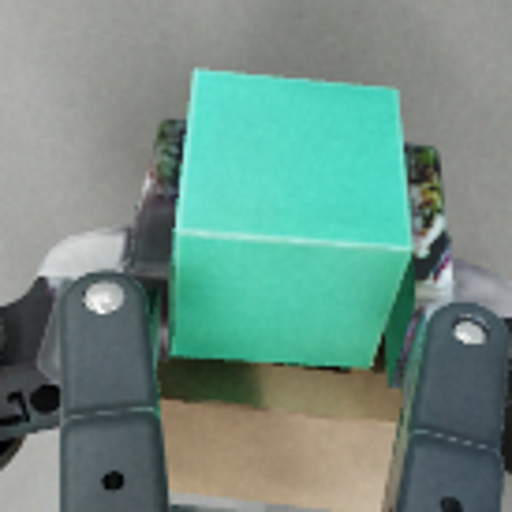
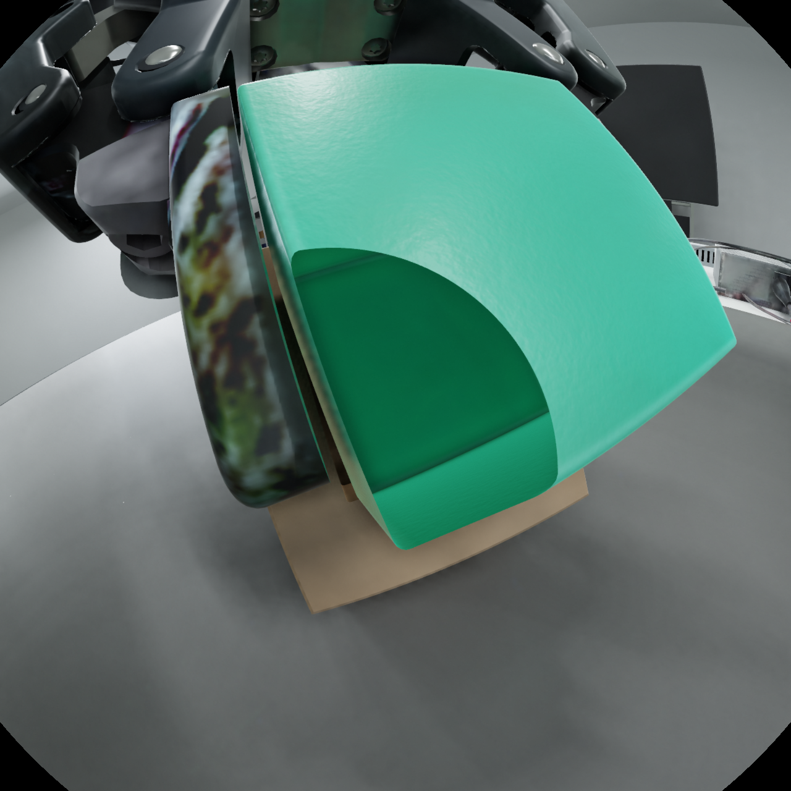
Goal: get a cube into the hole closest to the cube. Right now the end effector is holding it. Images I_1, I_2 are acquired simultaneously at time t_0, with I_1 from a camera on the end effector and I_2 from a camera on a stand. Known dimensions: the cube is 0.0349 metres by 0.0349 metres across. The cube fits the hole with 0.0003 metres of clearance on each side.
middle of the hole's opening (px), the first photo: (272, 287)
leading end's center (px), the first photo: (273, 280)
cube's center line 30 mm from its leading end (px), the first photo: (293, 174)
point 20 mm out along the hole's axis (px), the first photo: (284, 212)
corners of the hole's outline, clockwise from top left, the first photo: (192, 210), (365, 233), (364, 375), (163, 350)
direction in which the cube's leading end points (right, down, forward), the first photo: [-0.13, 0.64, 0.75]
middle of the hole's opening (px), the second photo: (418, 363)
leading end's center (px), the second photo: (421, 345)
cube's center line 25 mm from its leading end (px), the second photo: (485, 254)
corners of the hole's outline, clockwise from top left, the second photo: (285, 291), (474, 252), (535, 432), (347, 503)
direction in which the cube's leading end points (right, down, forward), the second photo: [-0.17, 0.21, 0.96]
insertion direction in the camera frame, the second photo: [-0.20, 0.09, 0.97]
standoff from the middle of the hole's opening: 4.3 mm
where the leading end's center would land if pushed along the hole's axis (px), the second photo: (414, 351)
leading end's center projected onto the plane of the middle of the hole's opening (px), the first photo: (271, 295)

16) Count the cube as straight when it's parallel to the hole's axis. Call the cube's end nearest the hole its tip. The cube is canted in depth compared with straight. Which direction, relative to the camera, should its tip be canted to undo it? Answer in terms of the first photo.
Toward the camera

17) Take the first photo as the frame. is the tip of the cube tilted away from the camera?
yes

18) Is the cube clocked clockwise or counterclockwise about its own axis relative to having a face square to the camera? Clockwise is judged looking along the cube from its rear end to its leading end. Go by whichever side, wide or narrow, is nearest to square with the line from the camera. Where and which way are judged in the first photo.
counterclockwise

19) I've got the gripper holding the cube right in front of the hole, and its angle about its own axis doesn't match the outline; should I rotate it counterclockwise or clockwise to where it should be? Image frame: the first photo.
Rotate it 4° clockwise.

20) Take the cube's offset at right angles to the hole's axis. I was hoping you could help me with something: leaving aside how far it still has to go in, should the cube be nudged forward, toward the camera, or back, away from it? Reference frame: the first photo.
back

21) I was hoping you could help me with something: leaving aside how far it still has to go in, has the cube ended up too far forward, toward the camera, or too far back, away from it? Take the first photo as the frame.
forward

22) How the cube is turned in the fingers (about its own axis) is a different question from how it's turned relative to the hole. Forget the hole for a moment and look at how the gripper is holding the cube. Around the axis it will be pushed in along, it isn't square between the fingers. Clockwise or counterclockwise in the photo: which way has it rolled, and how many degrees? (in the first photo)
counterclockwise, 2 degrees

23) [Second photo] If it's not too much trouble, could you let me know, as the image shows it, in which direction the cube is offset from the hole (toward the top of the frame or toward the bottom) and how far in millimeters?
Toward the top of the frame, 2.0 mm

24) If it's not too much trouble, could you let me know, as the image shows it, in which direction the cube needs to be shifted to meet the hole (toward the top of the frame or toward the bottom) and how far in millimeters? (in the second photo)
Toward the bottom of the frame, 2.0 mm

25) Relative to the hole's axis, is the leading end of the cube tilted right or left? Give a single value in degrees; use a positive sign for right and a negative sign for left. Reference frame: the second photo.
2
